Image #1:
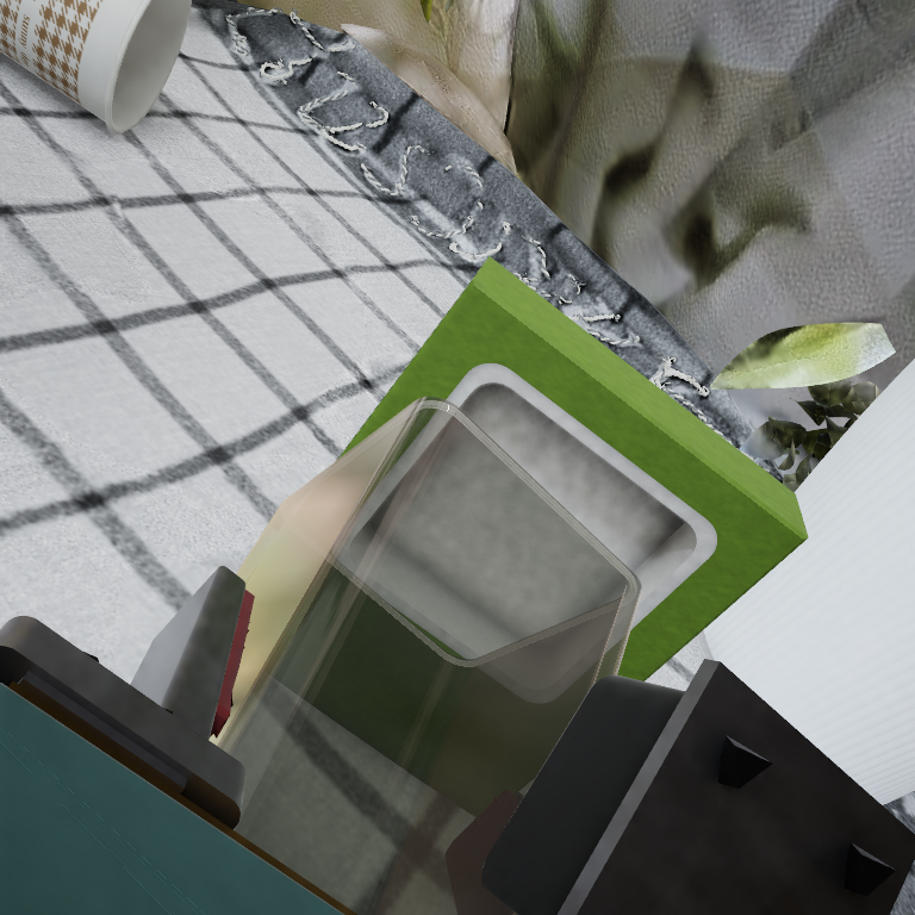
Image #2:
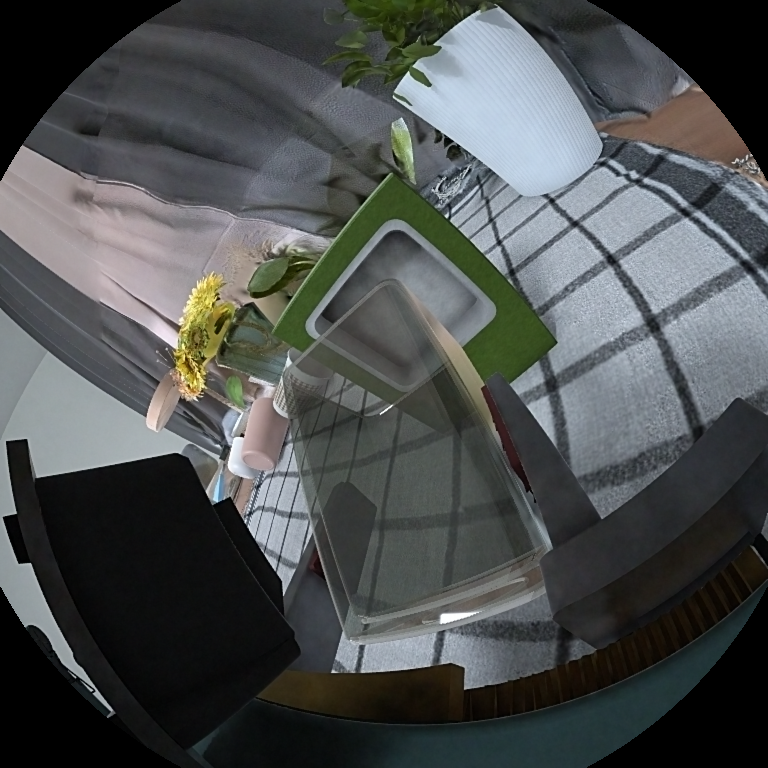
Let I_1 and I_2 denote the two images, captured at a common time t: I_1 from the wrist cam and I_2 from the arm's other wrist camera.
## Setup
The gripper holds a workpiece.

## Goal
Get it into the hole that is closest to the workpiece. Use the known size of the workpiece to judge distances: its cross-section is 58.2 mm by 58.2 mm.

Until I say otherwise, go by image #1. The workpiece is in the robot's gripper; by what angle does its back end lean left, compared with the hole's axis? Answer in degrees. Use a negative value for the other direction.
4.3

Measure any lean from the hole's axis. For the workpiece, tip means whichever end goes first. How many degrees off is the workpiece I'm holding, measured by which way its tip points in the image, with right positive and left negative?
4.3°
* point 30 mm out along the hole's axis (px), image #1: (495,625)

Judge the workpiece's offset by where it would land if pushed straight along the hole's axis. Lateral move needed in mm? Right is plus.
13.0 mm
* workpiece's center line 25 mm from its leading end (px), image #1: (406,644)
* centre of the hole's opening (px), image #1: (515,547)
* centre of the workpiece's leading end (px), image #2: (378,363)
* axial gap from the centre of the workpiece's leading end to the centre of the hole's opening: 19.7 mm

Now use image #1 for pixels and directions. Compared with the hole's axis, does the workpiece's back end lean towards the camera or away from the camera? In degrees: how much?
17.7° away
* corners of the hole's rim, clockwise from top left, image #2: (394,223), (492,311), (406,389), (309,328)
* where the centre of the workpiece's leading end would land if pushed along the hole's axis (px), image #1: (468,503)
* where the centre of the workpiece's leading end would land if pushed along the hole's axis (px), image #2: (377,337)
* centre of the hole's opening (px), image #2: (402,318)
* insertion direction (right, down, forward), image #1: [0.19, -0.42, 0.89]

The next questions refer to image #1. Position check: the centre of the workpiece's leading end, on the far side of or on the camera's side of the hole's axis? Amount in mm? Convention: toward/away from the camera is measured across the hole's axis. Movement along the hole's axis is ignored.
7.1 mm to the camera's side

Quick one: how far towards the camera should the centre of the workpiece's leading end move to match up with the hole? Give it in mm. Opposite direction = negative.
-7.1

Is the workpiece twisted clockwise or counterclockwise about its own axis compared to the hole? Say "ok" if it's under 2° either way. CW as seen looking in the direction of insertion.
clockwise

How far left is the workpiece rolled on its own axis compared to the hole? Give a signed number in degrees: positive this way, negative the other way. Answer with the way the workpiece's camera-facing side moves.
-10.2
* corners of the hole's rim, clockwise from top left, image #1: (488,371), (708,538), (538,697), (340,555)
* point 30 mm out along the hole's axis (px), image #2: (409,356)
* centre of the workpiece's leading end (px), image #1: (451,548)
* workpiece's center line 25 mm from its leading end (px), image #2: (398,412)
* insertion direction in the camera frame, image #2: [-0.03, -0.64, 0.77]
